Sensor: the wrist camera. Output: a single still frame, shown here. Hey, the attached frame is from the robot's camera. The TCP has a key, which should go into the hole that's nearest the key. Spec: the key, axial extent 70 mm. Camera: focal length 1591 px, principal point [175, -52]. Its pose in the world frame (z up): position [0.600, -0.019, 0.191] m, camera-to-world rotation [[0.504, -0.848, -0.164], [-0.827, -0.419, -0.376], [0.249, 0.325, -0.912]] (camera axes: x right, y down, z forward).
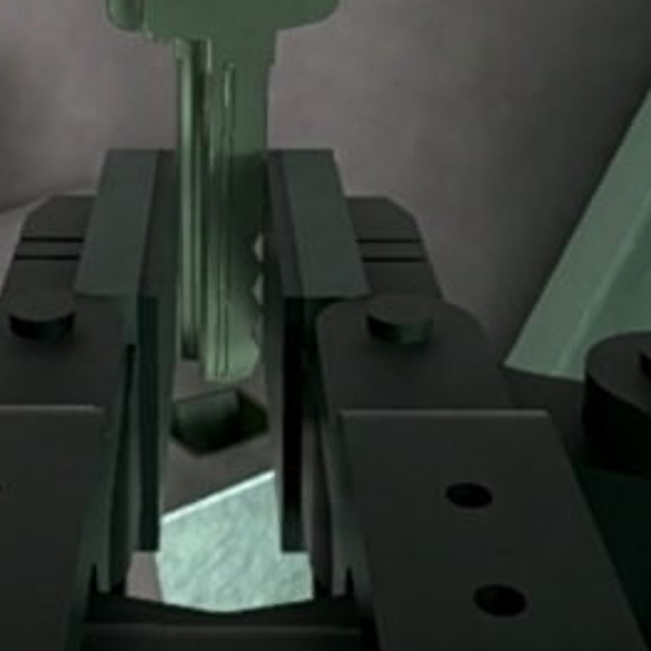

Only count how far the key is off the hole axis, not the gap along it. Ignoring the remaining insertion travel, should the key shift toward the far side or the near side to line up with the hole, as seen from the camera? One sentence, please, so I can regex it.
It should shift toward the near side.
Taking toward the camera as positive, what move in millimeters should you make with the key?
2.2 mm
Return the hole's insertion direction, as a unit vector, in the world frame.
[-0.76, -0.64, 0.00]
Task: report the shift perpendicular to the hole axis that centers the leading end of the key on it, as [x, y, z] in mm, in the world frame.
[-0.9, 1.0, 2.0]
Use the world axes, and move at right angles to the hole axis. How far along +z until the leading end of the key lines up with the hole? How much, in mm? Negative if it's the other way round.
2.0
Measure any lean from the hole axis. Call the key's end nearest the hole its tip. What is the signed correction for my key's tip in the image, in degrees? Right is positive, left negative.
9°
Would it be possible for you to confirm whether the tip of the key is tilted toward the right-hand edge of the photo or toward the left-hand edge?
It is tilted toward the left-hand edge.
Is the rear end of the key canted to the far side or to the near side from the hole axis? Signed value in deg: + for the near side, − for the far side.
1
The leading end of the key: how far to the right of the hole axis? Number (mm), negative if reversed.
1.0
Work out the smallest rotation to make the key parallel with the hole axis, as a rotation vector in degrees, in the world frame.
[-2, 2, 8]
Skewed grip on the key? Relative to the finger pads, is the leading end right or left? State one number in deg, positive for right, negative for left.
-1
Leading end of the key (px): [215, 369]
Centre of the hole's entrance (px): [214, 420]
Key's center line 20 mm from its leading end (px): [217, 204]
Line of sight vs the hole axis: 52 degrees
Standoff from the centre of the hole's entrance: 4.5 mm
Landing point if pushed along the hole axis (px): [220, 405]
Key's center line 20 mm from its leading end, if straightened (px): [187, 205]
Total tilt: 9 degrees
